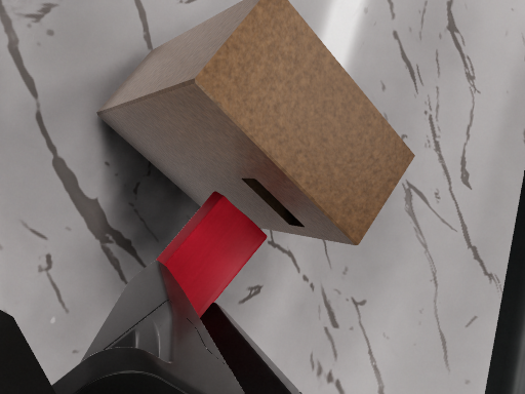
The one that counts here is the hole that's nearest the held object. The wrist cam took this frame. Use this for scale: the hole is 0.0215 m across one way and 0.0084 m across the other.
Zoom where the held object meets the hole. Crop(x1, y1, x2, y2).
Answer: crop(150, 130, 340, 320)
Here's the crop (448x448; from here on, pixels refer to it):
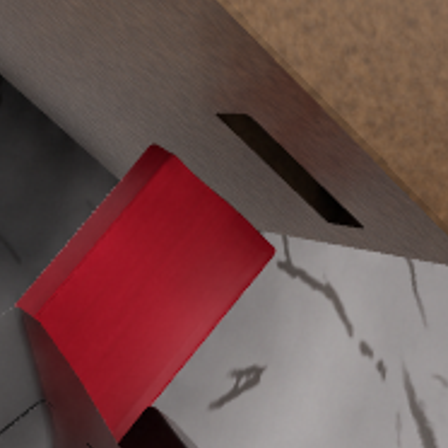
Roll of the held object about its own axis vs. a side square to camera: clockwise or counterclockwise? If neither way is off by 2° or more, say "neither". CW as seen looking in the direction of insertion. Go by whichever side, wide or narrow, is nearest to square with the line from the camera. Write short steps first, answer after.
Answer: Across its leading end, its midline runs from (163, 145) to (268, 242)
Square to the camera, that would run from (155, 143) to (279, 247)
So it's rolled about 29° clockwise
=> Clockwise
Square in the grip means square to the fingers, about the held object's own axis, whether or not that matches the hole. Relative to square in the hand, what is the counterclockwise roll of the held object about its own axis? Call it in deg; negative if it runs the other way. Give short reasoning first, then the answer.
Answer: Across its leading end, its midline runs from (163, 145) to (268, 242)
Square in the fingers, that would run from (164, 146) to (267, 241)
So it's rolled about 2° counterclockwise
=> 2
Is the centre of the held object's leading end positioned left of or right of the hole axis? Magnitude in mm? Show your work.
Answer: Leading end at (217, 195), hole at (290, 171)
Gap along the axis ≈ 6.5 mm
Pushed straight in, it lands at (247, 153)
Its miss has a component of 45.1 px left
Scale that way ≈ 8.27 px/mm
Offset = 45.1 / 8.27 = 5.5 mm
=> 5.5 mm left
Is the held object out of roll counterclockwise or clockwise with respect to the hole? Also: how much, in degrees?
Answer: 4° clockwise
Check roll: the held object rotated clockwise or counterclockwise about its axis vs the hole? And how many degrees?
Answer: 4° clockwise
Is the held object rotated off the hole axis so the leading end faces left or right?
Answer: Right
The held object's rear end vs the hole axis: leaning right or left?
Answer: Left
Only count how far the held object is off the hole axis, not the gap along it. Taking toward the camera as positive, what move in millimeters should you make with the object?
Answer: 4.5 mm
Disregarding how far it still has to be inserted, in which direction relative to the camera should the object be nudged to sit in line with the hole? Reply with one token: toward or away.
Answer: toward
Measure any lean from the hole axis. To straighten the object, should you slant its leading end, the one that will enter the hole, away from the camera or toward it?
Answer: away
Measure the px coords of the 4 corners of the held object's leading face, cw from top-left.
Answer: (152, 139), (174, 152), (280, 250), (256, 234)
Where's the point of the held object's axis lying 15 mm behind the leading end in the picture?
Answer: (137, 291)
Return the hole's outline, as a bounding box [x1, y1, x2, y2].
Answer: [213, 112, 366, 229]
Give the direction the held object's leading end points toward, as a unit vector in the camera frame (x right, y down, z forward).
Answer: [0.63, -0.76, 0.12]
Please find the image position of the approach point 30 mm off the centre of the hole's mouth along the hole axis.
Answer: (142, 379)
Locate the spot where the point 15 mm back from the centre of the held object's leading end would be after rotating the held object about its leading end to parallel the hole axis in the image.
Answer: (144, 295)
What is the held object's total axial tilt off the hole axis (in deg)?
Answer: 10
